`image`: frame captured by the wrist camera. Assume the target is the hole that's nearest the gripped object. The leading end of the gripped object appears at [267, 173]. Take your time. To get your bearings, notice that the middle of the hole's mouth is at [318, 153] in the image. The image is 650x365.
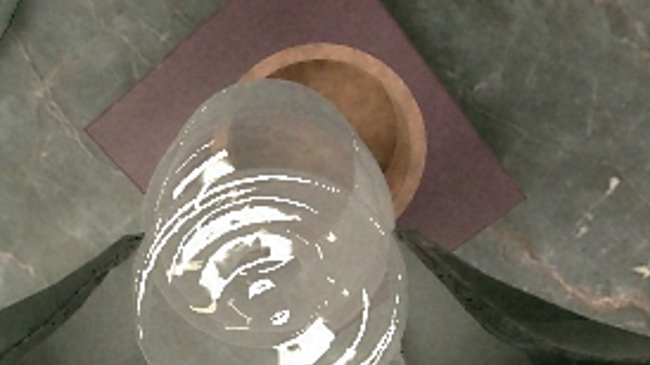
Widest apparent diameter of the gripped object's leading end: 187 px
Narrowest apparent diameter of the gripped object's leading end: 181 px
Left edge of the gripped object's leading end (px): [174, 173]
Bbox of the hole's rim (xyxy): [226, 59, 411, 239]
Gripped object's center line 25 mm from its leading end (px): [268, 191]
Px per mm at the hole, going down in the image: 2.6
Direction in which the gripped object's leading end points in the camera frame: [-0.02, -0.31, 0.95]
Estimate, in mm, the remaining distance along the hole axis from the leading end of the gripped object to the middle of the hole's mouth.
Unclear when looking along the axis: roughly 4 to 30 mm. A look from the side would settle it.
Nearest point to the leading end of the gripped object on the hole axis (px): [320, 160]
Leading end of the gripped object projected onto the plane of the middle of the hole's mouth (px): [268, 165]
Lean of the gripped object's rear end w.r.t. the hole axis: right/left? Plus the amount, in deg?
1 deg right
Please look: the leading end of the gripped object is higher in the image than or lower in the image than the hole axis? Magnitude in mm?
4.6 mm lower
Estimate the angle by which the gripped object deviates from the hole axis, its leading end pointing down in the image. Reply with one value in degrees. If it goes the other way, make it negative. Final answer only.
1
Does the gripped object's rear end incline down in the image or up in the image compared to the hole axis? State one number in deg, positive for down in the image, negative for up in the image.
-1
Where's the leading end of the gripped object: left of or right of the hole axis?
Left
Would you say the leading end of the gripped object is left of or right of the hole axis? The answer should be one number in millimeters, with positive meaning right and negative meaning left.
-19.1
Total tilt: 2 deg
